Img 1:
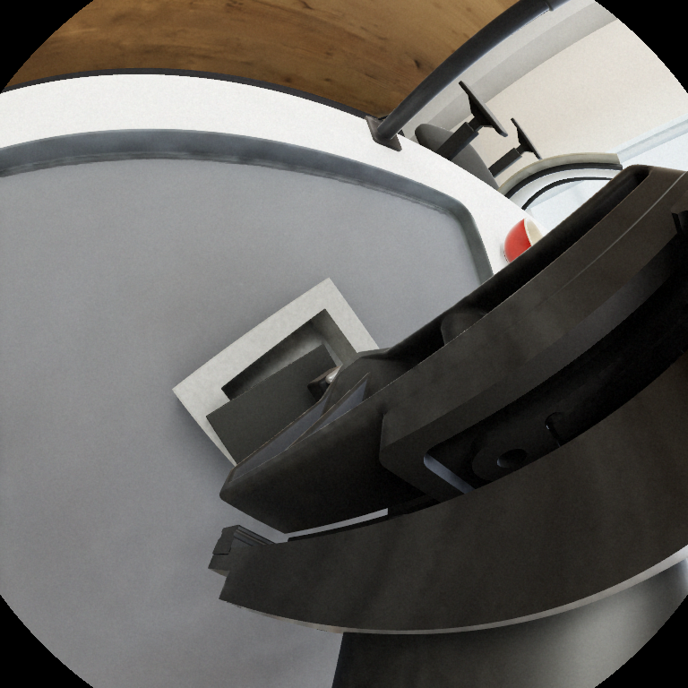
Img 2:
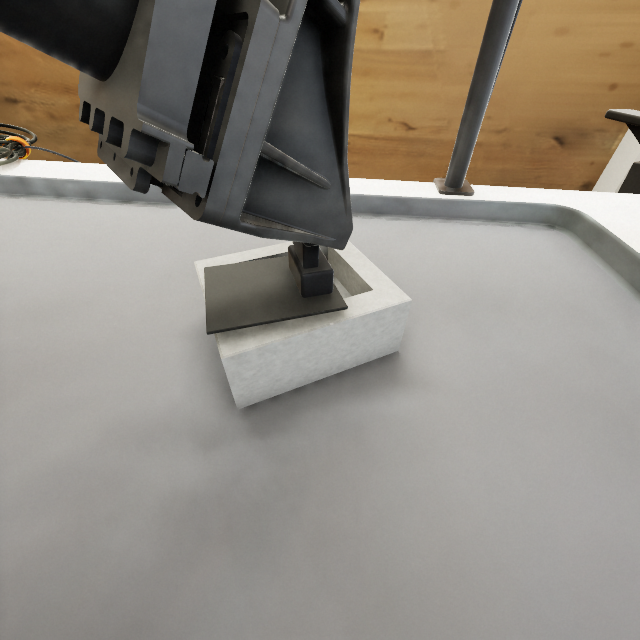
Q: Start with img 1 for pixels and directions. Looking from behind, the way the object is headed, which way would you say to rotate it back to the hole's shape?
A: Counterclockwise.
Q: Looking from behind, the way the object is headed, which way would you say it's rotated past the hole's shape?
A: Clockwise.
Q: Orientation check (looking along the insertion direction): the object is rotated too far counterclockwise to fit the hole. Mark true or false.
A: False
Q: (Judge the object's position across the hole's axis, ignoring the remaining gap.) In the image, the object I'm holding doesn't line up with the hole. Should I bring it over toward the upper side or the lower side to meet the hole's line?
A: upper
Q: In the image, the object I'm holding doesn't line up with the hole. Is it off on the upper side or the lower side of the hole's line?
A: lower
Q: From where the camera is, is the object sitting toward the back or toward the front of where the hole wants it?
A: front
